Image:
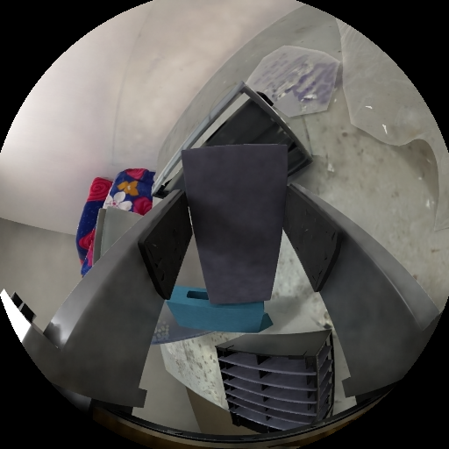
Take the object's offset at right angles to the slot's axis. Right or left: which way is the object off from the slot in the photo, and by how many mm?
Right, 17.9 mm
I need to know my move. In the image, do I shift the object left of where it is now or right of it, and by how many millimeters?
Left of it, 17.9 mm
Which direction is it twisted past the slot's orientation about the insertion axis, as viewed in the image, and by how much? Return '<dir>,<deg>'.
counterclockwise,6
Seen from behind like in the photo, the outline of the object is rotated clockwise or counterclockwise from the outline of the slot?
counterclockwise
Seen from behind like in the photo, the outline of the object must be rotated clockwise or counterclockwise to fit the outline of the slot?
clockwise
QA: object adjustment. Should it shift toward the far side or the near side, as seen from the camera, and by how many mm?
Far side, 9.3 mm
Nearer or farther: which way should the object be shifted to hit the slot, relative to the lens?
Farther
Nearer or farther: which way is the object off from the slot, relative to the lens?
Nearer
